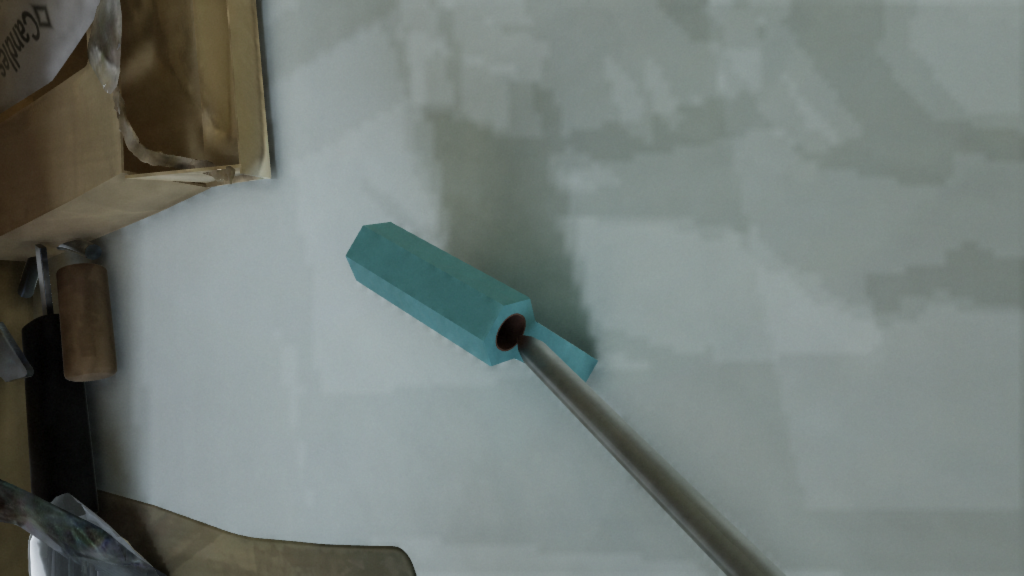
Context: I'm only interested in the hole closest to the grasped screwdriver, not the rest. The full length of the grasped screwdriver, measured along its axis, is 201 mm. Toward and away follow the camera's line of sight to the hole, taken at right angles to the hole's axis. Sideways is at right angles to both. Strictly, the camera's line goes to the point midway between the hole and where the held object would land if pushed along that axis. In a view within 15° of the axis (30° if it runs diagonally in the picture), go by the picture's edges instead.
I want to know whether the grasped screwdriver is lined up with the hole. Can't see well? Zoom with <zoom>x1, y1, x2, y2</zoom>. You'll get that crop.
<zoom>470, 260, 600, 390</zoom>
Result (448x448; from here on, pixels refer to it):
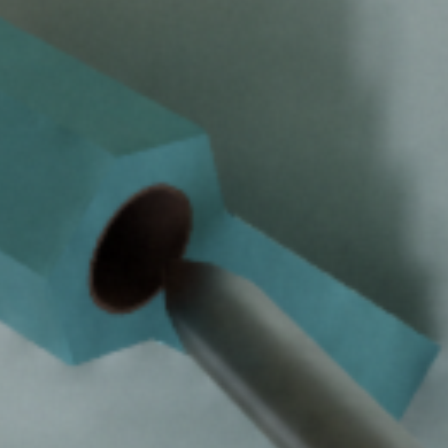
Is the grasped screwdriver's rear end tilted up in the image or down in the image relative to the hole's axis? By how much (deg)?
Down, 9 deg
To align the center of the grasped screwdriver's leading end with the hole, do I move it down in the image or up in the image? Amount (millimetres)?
Up, 0.1 mm
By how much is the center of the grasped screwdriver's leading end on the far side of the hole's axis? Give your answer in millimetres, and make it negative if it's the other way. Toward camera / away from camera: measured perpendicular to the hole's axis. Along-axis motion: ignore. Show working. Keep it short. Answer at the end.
Leading end at [171, 268], hole at [141, 249]
Gap along the axis ≈ 0.5 mm
Pushed straight in, it lands at [166, 265]
Its miss has a component of 30.2 px away from the camera
Scale that way ≈ 8.44 px/mm
Offset = 30.2 / 8.44 = 3.6 mm
Answer: 3.6
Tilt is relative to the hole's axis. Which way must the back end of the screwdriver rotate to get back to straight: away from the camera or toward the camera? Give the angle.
Away from the camera, 20°
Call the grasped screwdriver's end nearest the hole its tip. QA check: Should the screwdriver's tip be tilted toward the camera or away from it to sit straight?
The tip should be tilted 20° toward the camera.
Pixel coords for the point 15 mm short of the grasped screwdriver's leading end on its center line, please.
[275, 376]
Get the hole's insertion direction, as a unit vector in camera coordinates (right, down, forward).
[-0.72, -0.39, 0.58]
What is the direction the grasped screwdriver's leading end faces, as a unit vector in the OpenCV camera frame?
[-0.42, -0.39, 0.82]
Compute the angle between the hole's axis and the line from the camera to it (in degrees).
56 deg
